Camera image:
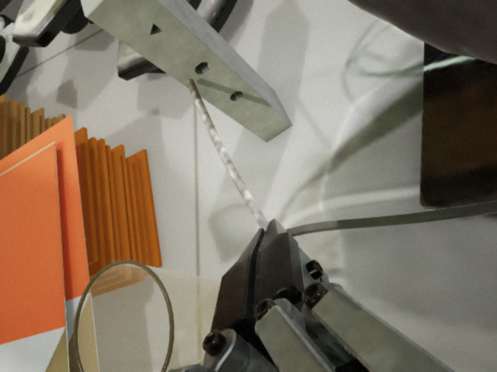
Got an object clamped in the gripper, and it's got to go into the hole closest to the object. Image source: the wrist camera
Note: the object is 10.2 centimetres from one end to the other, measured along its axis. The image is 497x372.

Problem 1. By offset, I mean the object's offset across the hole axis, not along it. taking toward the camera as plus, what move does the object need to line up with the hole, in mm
+1.9 mm
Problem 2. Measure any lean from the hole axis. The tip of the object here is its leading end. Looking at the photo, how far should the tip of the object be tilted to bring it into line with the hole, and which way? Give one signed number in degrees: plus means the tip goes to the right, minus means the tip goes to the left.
5°
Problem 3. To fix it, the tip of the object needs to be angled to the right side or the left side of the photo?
It needs to be angled to the right side.
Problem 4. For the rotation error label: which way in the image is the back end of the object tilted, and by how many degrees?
Right, 5°
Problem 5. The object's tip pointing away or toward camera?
away
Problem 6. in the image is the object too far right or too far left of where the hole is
too far left
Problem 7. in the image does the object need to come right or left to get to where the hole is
right
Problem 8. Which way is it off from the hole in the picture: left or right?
Left
